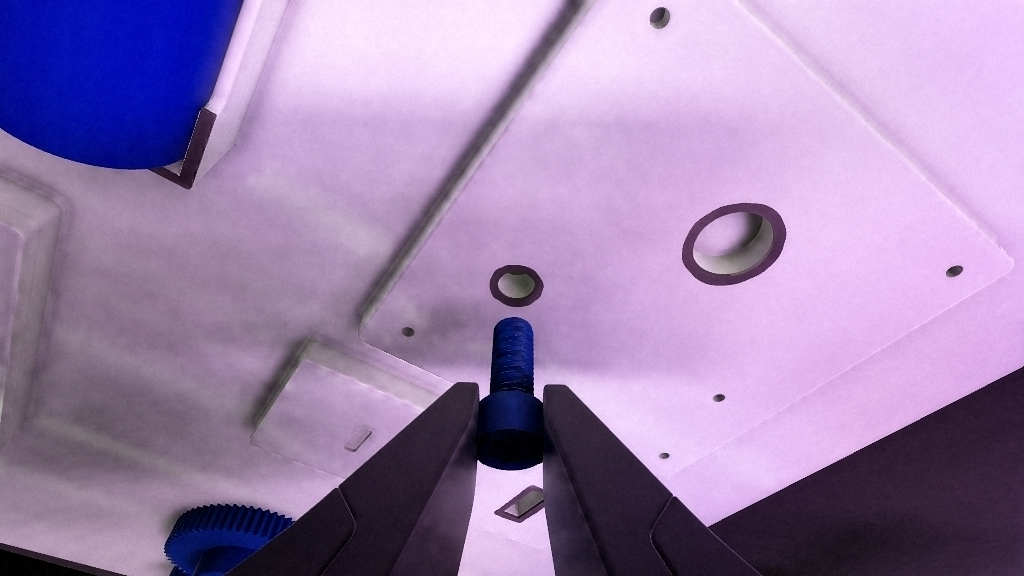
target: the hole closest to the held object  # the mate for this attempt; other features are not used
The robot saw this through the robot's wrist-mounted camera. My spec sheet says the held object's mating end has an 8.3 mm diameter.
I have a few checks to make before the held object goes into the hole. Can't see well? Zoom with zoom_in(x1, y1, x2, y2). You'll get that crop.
zoom_in(420, 190, 670, 440)
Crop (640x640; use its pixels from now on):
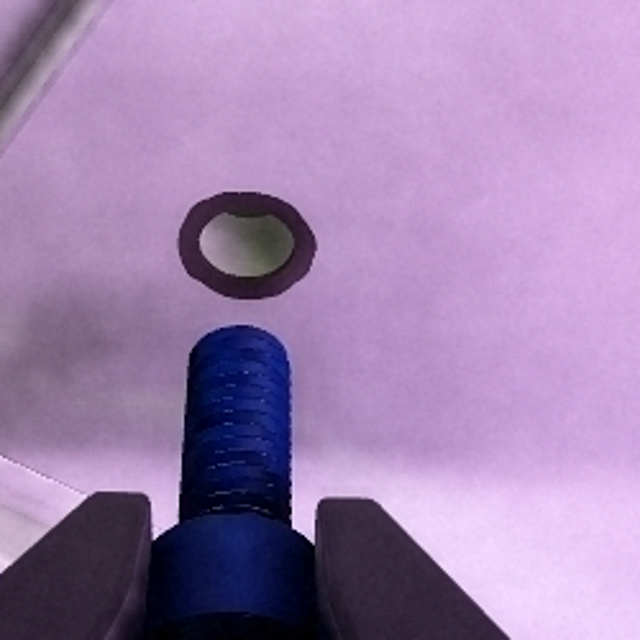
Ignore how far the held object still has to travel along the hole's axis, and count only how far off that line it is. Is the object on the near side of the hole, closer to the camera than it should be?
Yes
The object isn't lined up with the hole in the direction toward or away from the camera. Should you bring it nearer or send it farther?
Farther
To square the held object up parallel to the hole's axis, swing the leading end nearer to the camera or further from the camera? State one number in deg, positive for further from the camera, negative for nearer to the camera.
2
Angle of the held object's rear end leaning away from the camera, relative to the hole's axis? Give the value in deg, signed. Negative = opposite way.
2
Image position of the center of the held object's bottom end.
(239, 361)
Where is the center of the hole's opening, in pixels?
(246, 246)
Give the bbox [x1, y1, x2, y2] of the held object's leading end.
[188, 325, 290, 396]
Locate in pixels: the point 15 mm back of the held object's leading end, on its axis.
(235, 509)
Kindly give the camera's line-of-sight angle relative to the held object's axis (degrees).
46
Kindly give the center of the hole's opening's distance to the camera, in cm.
12.8 cm
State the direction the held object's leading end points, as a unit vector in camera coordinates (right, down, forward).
[0.02, -0.66, 0.75]
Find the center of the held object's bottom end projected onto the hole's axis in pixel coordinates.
(240, 384)
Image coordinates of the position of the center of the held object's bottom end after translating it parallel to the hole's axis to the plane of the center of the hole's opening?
(245, 224)
